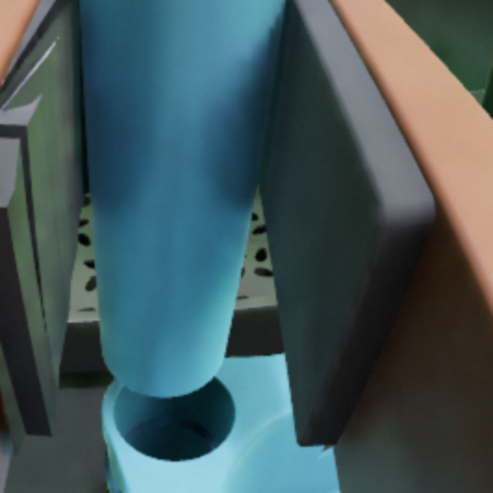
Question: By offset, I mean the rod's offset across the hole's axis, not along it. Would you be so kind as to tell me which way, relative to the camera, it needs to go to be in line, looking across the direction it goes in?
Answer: Toward the camera

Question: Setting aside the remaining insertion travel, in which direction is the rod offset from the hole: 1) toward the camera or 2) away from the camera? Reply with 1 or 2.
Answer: 2

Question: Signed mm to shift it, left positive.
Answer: -2 mm

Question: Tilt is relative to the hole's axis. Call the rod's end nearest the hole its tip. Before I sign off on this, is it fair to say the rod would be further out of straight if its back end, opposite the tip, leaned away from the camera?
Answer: No

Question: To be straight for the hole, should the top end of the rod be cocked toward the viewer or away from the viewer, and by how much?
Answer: Away from the viewer, 2°

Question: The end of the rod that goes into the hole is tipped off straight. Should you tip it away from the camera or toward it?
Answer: toward
